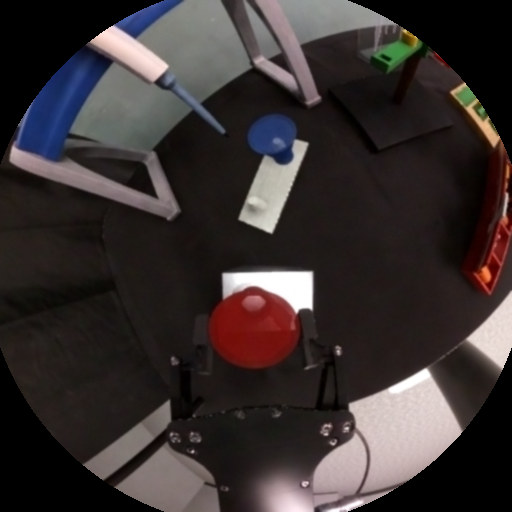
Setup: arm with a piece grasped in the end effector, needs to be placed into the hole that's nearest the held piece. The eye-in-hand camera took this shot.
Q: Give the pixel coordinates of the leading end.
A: [253, 300]

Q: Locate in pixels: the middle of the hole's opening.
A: [250, 300]

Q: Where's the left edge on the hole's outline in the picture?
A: [230, 300]

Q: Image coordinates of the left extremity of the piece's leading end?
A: [238, 300]

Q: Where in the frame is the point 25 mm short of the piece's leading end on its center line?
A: [254, 311]

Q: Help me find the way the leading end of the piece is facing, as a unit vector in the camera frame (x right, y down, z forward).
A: [-0.02, -0.07, 1.00]

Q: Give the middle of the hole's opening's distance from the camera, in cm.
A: 16.4 cm

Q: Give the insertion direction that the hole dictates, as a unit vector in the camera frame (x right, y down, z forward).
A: [-0.02, 0.03, 1.00]

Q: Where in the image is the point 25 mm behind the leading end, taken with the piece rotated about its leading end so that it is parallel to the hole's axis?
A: [254, 307]

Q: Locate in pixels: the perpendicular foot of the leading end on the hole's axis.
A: [250, 300]

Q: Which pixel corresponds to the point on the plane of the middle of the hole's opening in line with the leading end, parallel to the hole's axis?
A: [253, 300]

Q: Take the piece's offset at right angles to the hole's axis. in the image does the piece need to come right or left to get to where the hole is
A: left

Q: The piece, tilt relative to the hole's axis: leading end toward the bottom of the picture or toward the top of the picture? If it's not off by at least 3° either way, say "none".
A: Up

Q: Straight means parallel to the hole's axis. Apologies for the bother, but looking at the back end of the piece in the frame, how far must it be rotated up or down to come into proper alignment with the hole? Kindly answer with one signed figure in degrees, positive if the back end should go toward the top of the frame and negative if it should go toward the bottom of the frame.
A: +6°
